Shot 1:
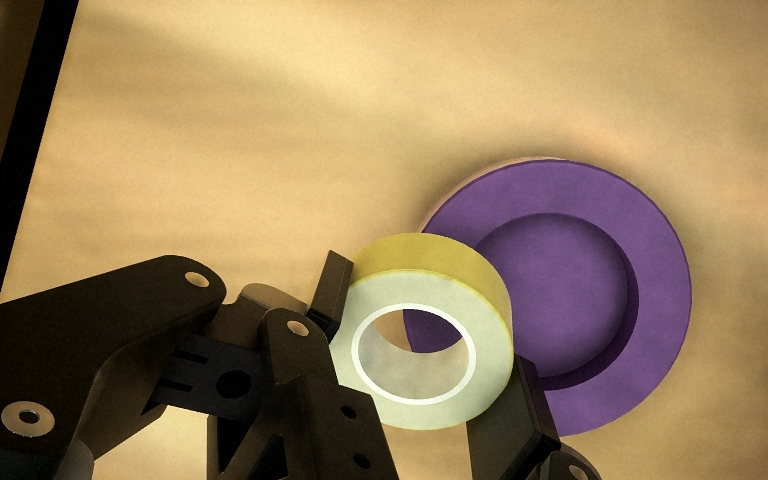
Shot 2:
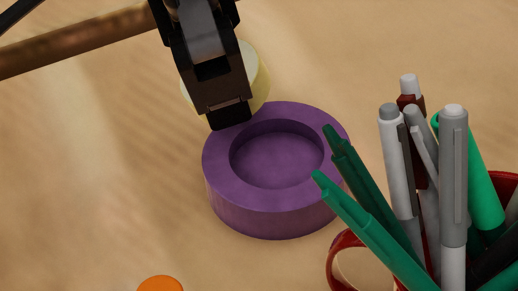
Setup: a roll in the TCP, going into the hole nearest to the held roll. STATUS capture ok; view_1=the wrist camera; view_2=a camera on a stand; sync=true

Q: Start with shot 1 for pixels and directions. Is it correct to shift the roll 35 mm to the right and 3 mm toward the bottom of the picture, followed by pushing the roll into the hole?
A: Not yet. Tilt the roll's back end 5° to the right and 19° toward the top of the picture, pivoting on its leading end. Then make that move, and slide it straight in.
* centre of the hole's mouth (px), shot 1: (545, 303)
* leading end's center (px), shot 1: (420, 311)
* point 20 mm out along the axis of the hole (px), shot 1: (559, 323)
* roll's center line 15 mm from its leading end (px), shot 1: (414, 347)
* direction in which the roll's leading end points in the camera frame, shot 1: [0.14, -0.46, 0.88]
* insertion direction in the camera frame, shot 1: [0.06, -0.16, 0.99]
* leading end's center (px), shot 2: (231, 91)
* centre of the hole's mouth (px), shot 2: (276, 152)
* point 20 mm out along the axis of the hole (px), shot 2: (273, 126)
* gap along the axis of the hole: 21 mm
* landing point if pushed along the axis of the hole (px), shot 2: (235, 118)
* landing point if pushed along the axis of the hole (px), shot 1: (420, 292)
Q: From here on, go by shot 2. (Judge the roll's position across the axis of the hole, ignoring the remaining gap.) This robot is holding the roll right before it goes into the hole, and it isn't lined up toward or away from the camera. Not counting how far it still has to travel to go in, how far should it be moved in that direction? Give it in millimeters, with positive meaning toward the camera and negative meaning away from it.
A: +29 mm
